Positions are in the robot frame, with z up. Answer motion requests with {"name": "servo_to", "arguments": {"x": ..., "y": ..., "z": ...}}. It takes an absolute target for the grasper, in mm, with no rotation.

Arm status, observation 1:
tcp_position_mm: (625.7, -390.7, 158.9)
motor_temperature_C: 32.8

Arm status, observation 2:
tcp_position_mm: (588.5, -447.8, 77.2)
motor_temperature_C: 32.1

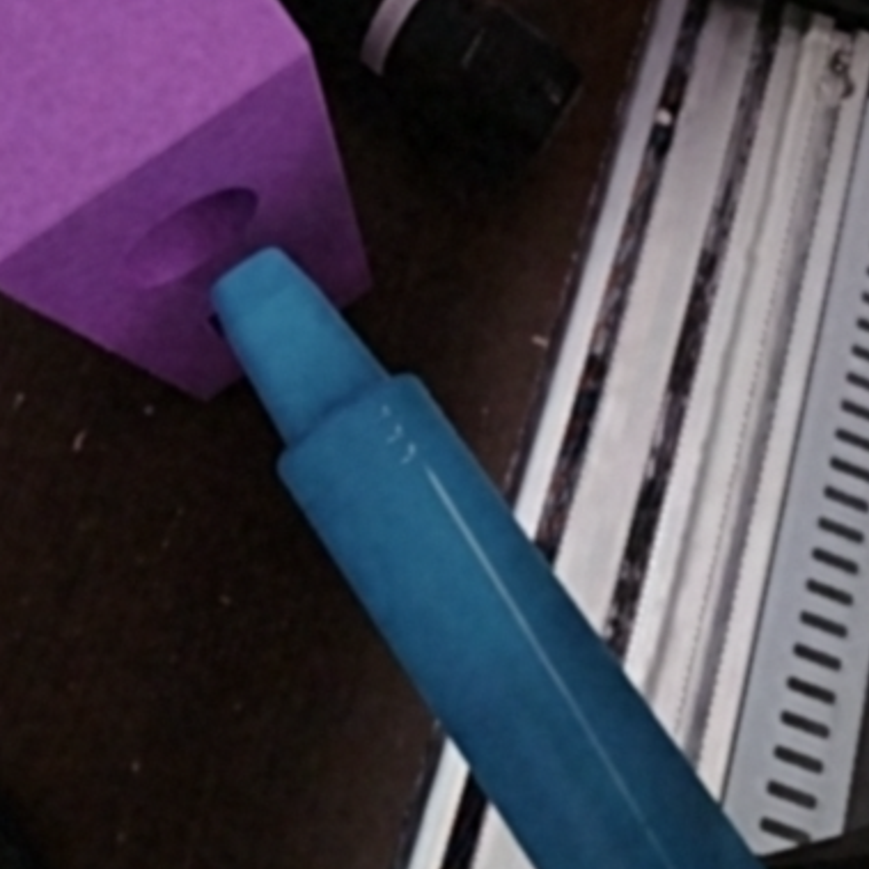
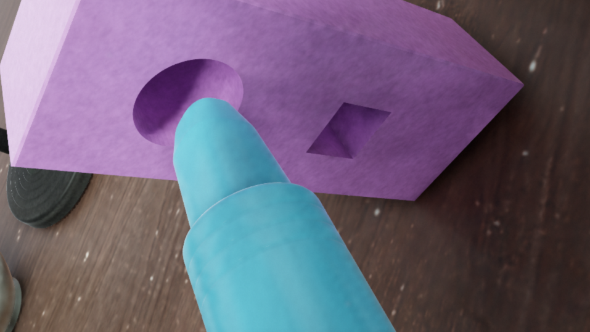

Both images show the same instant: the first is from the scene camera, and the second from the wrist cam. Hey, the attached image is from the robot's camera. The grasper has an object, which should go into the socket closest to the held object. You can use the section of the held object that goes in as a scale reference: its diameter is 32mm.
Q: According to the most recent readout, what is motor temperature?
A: 32.1 C
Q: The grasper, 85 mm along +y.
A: {"name": "servo_to", "arguments": {"x": 588.5, "y": -362.8, "z": 77.2}}
